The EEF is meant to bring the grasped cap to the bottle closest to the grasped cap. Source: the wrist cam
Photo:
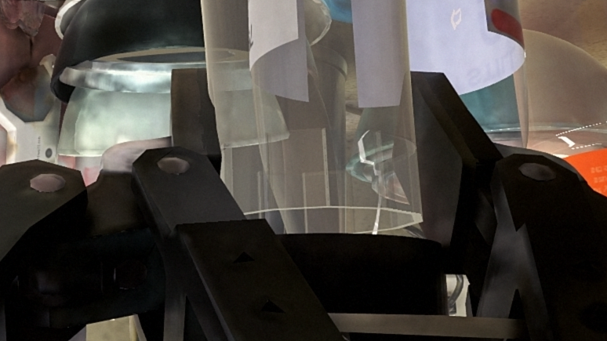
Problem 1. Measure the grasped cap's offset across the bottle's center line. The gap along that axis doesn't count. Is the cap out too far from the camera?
Yes
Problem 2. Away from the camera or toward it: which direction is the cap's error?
Away from the camera.
